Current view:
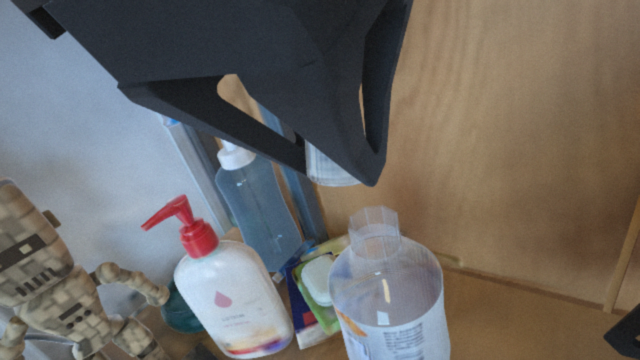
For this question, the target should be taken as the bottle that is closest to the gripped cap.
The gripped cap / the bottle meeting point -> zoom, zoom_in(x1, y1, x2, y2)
zoom_in(270, 110, 430, 270)
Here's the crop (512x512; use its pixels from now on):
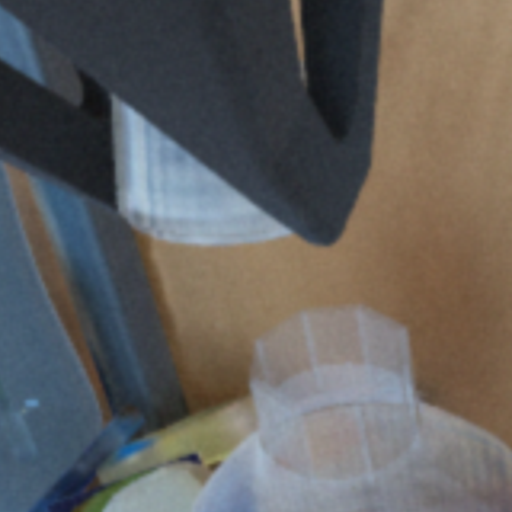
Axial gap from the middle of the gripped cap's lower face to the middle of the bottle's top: 0.0240 m
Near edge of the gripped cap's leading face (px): (235, 247)
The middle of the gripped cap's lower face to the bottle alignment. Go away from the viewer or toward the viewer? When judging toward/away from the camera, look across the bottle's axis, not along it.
Toward
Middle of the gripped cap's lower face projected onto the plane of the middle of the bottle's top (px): (260, 350)
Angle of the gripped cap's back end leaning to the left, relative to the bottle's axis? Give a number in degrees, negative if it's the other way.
-10
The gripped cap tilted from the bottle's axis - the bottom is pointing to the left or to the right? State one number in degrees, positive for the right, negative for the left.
-10
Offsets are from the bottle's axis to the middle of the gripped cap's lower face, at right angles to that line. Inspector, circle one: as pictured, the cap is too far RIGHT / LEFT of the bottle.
Left
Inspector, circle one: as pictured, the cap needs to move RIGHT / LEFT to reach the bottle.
Right
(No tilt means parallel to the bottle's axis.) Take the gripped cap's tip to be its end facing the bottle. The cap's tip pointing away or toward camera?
toward
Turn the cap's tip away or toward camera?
away
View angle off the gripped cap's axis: 73 deg
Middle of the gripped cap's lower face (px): (227, 214)
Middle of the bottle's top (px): (328, 354)
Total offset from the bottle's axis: 0.0104 m
